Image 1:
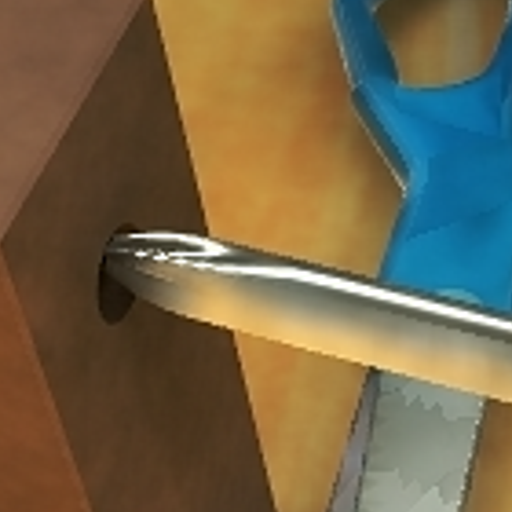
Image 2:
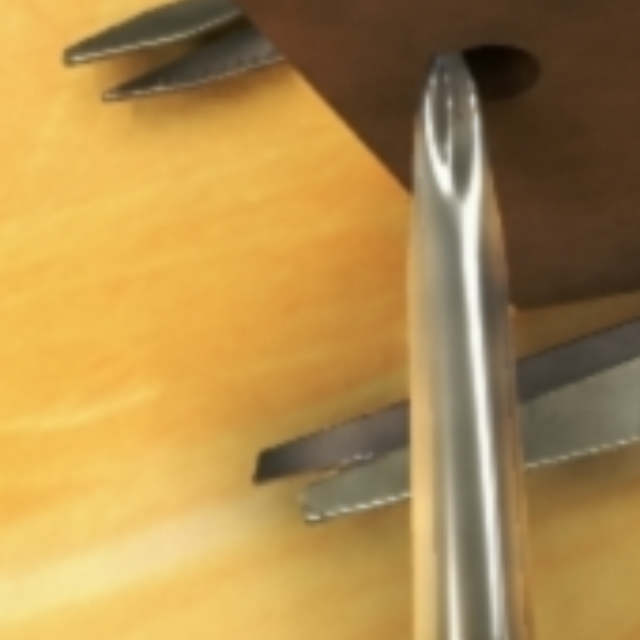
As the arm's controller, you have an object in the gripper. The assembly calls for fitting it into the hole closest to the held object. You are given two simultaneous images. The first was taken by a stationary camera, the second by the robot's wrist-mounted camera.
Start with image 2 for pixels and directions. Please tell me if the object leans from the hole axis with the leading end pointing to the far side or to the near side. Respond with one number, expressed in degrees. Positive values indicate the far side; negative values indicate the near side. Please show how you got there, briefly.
If it were straight, the object would be seen about 56° from end-on
It's seen about 60° from end-on
Its back end leans 60 - 56 = 4° to the far side, so its leading end points to the near side
=> -4
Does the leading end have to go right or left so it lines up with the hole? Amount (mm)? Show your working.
Leading end at (447, 60), hole at (488, 75)
Gap along the axis ≈ 0.9 mm
Pushed straight in, it lands at (446, 49)
Its miss has a component of 39.4 px left
Scale that way ≈ 13.76 px/mm
Offset = 39.4 / 13.76 = 2.9 mm
=> 2.9 mm right
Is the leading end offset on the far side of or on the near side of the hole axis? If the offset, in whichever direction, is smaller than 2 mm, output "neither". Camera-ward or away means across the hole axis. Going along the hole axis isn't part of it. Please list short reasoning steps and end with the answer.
Image 2: leading end at (447, 60), hole at (488, 75)
Image 1: leading end at (110, 253), hole at (120, 274)
Let g be the gap along the axis, d the offset away from image 2's camera, and s the offset to the right in image 2
s ≈ -2.9 mm
In image 2 it looks -1.3 mm out along the axis: 0.85 g + 0.53 d + 0.01 s = -1.3
In image 1 it looks -1.3 mm across the axis (down is positive): 0.79 d - 0.61 s = -1.3
Solving: g = 0.9 mm, d = -3.9 mm
=> Near side
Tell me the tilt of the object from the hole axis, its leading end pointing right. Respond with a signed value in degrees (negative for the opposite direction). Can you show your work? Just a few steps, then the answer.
Leading end at (447, 60)
30 mm back along its center line: (469, 554)
If it were straight, that would be at (481, 552)
The difference has a component of 13.4 px left
At about 19.44 px/mm, that's 13.4 / 19.44 = 0.7 mm
Its back end leans asin(0.7 / 30) = 1° that way, so its leading end points right
=> 1
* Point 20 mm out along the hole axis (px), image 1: (365, 323)
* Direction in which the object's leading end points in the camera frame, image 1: [-0.92, -0.26, 0.30]
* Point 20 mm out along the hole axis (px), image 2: (515, 347)
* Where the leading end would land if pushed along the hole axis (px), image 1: (99, 251)
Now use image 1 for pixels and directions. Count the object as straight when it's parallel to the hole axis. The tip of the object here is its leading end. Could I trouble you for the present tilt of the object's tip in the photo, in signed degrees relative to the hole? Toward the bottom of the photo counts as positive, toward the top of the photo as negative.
-4°
